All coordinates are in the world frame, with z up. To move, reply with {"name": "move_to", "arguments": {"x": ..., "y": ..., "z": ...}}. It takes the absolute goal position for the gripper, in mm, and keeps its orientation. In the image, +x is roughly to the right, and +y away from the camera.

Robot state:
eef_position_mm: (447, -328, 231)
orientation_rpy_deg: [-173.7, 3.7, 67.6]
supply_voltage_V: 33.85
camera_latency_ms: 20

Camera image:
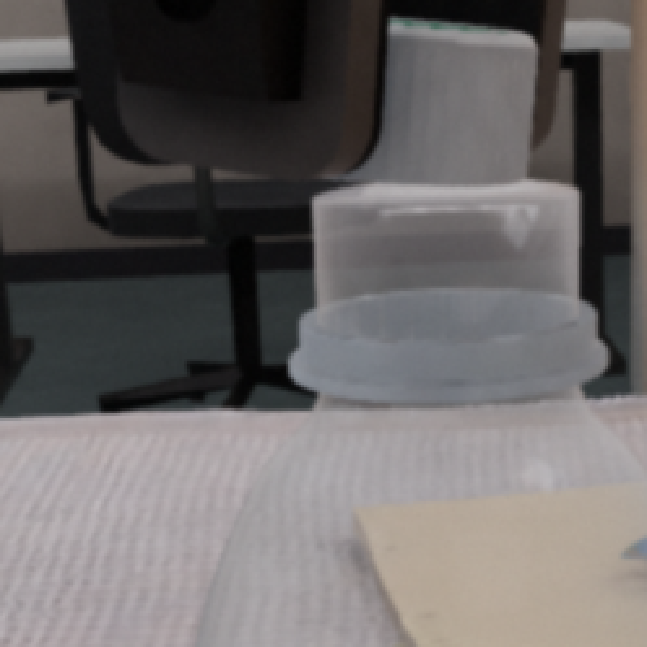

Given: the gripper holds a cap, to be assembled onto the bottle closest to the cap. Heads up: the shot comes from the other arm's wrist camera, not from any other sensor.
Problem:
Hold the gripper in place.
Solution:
{"name": "move_to", "arguments": {"x": 447, "y": -328, "z": 231}}
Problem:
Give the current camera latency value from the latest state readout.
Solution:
20 ms
